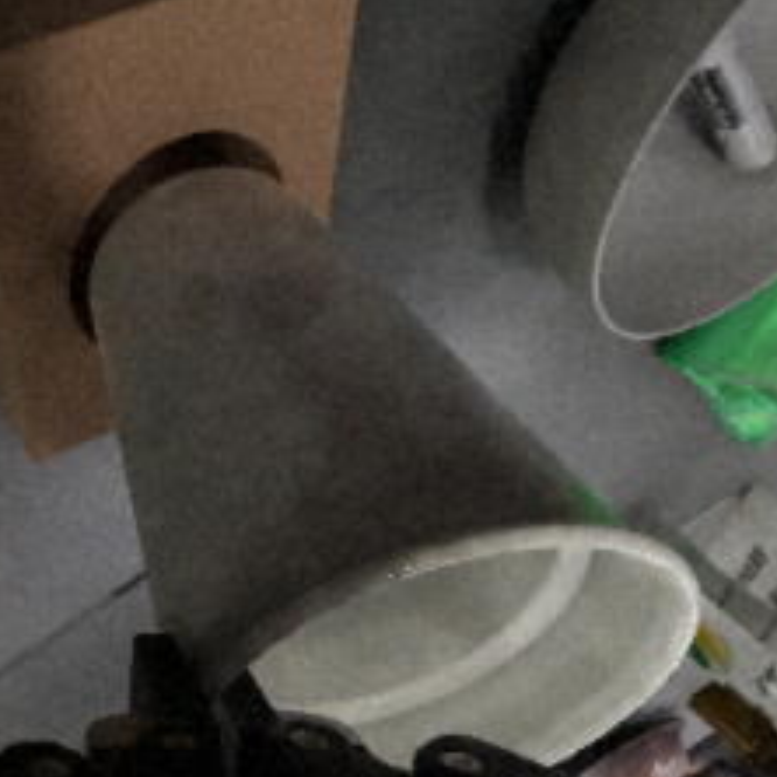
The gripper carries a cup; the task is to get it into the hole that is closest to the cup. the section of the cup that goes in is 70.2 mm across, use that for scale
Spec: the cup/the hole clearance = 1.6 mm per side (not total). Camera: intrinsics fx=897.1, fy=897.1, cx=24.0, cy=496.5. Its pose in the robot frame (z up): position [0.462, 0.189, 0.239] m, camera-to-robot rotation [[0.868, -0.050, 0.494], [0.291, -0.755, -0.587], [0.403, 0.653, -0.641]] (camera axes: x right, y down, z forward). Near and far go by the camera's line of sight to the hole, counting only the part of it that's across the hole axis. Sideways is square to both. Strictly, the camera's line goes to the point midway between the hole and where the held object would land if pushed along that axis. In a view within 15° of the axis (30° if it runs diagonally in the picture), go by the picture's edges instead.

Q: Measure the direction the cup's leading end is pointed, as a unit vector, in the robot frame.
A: [0.26, 0.08, -0.96]
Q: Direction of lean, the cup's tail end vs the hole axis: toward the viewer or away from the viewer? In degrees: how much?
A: toward, 12°
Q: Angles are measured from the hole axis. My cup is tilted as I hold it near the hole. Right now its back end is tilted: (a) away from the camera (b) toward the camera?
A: b
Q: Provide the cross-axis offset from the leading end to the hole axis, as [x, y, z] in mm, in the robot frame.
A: [0.5, 0.1, 0.0]
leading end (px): (198, 272)
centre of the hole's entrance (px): (180, 254)
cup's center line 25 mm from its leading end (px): (223, 320)
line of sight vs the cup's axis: 36°
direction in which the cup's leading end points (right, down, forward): [-0.14, -0.70, 0.70]
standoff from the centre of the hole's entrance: 10.7 mm
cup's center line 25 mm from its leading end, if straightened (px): (246, 317)
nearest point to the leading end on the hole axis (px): (199, 272)
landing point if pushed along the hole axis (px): (179, 254)
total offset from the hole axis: 0.5 mm
